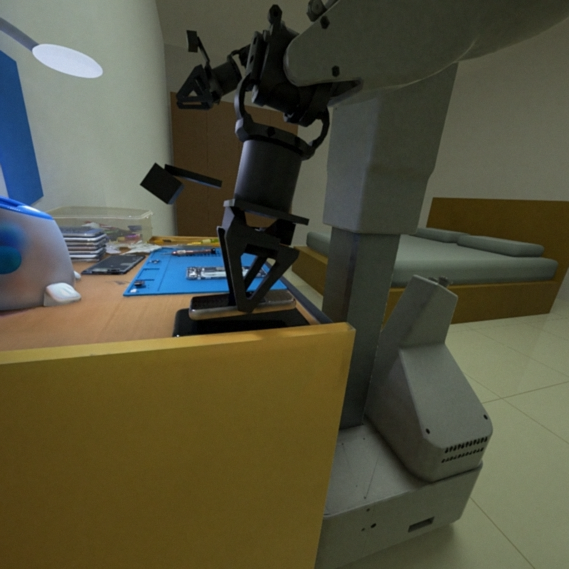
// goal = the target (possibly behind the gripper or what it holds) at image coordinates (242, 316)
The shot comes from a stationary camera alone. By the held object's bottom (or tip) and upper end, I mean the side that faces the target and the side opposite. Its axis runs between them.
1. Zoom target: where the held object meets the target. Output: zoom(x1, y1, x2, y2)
zoom(130, 180, 410, 460)
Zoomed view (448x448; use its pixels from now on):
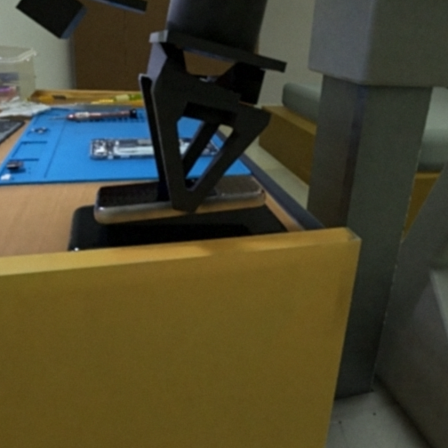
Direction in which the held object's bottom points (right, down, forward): [0.00, 0.96, 0.29]
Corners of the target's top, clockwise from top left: (74, 204), (259, 194), (292, 232), (66, 252)
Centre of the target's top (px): (180, 218)

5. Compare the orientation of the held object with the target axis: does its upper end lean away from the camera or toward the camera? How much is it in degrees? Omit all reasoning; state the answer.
Away, 2°

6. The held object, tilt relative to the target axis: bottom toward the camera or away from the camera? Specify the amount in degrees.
Toward, 2°
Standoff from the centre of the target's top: 13 mm
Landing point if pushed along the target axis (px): (181, 221)

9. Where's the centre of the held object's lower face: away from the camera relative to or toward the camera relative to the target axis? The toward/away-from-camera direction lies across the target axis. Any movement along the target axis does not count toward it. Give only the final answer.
Toward

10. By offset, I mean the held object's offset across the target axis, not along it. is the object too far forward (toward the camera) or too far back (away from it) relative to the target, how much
too far forward, 4 mm
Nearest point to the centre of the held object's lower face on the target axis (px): (180, 201)
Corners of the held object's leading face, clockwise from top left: (99, 201), (248, 186), (267, 206), (96, 226)

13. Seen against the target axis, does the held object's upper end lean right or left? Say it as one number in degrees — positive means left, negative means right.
+4

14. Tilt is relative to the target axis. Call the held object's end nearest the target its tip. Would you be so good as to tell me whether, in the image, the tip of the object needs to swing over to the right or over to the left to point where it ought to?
It needs to swing 4° over to the left.
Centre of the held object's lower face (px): (181, 203)
